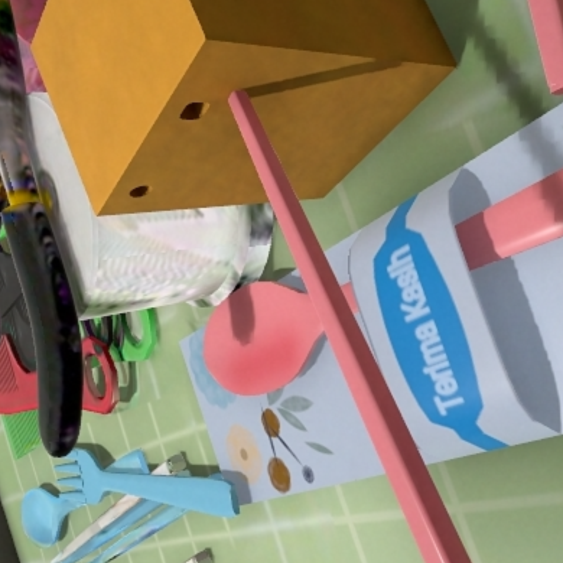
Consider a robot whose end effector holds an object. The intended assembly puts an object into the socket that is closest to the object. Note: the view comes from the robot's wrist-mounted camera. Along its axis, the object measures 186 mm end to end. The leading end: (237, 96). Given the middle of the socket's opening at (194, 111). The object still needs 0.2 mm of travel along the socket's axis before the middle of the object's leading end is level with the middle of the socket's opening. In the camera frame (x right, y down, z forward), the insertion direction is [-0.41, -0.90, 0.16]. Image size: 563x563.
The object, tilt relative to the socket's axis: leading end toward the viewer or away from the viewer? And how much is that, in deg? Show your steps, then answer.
If it were straight, the object would be seen about 60° from end-on
It's seen about 54° from end-on
Its tail end leans 60 - 54 = 6° toward the viewer, so its leading end points away from the viewer
=> Away, 6°
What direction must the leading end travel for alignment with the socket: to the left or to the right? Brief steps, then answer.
Leading end at (237, 96), socket at (194, 111)
Gap along the axis ≈ 0.2 mm
Pushed straight in, it lands at (236, 95)
Its miss has a component of 44.8 px to the right
Scale that way ≈ 5.6 px/mm
Offset = 44.8 / 5.6 = 8.0 mm
=> Left
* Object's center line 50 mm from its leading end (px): (347, 338)
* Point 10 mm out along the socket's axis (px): (214, 159)
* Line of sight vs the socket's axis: 60°
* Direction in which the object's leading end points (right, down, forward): [-0.42, -0.87, 0.26]
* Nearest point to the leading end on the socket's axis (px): (195, 112)
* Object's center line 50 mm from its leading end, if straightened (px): (346, 346)
